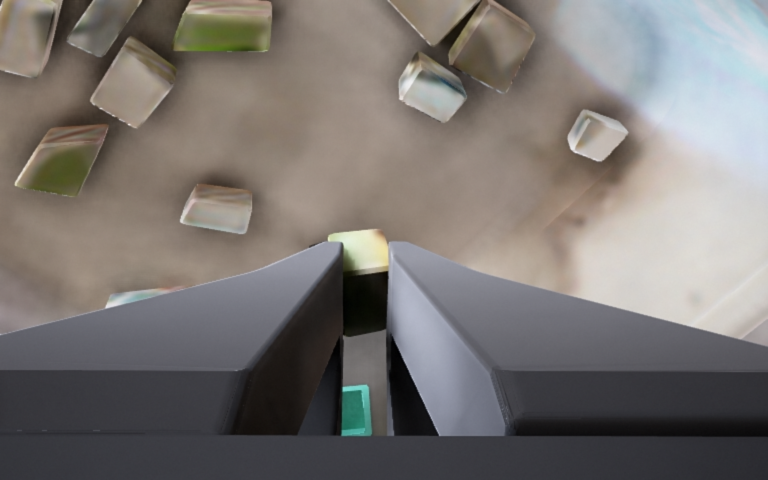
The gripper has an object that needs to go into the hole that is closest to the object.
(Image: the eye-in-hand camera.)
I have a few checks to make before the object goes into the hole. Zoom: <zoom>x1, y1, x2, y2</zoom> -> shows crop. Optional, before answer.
<zoom>150, 140, 490, 480</zoom>
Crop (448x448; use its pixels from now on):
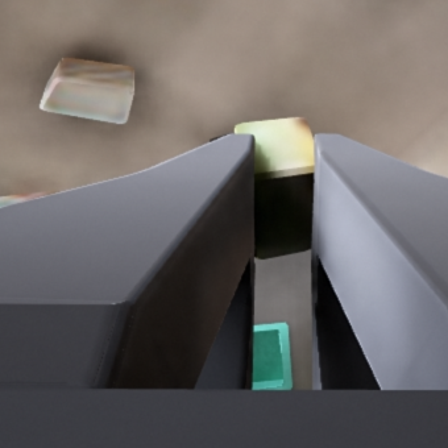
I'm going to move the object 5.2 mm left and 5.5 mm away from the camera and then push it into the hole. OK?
No. That move goes the wrong way. Tilt the object's rear end 5° left and 11° away from the camera, pivoting on its leading end. Roll it 9° clockwise, as seen from its rear end. Shift the object 5.2 mm left and 5.5 mm towards the camera. Then push it straight in.
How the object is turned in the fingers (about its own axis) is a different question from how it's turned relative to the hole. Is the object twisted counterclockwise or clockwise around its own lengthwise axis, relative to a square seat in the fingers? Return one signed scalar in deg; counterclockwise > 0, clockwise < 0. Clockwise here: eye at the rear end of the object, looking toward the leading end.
12
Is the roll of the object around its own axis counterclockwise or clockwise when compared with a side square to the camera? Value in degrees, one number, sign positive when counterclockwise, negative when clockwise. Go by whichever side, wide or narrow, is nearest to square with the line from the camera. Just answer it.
12
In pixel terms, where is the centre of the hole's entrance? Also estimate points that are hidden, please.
(245, 360)
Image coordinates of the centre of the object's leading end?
(276, 229)
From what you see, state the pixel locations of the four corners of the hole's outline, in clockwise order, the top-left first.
(208, 335), (280, 327), (284, 386), (208, 395)
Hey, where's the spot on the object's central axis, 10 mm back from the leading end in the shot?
(276, 163)
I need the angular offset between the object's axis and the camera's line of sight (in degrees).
41
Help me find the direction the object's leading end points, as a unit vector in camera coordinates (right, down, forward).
[-0.02, 0.71, 0.70]
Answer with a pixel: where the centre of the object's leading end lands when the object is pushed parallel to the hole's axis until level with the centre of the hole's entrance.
(288, 318)
